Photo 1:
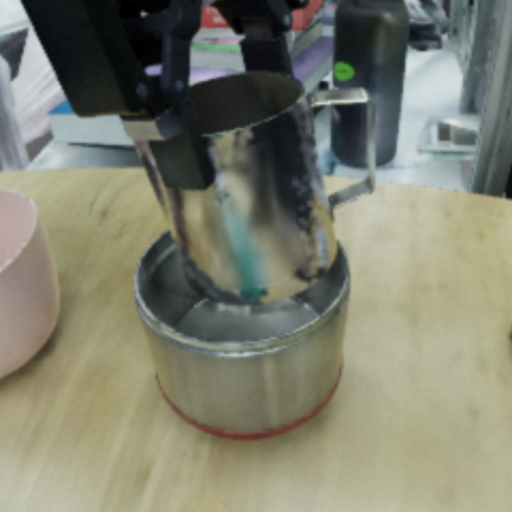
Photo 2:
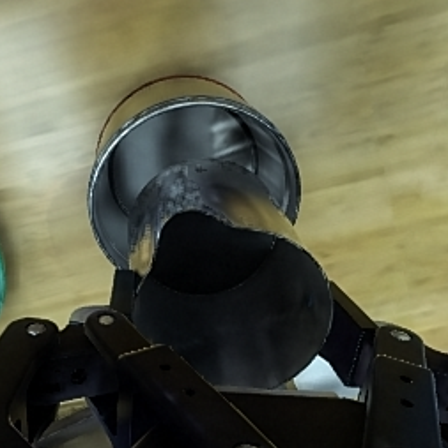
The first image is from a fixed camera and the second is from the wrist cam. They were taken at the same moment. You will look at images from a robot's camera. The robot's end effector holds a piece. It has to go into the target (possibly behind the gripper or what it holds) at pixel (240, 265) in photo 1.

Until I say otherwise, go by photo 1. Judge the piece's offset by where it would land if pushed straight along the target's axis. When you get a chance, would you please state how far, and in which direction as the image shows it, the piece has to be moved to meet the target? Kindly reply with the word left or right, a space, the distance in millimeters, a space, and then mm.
left 10 mm

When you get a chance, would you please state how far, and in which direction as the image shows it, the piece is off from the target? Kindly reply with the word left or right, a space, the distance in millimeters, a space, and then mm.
right 10 mm

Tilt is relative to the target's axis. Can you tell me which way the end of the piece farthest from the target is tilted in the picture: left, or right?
Left

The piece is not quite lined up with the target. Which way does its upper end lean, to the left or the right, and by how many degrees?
To the left, 7.8°

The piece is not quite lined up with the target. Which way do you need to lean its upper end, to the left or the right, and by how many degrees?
To the right, 7.8°
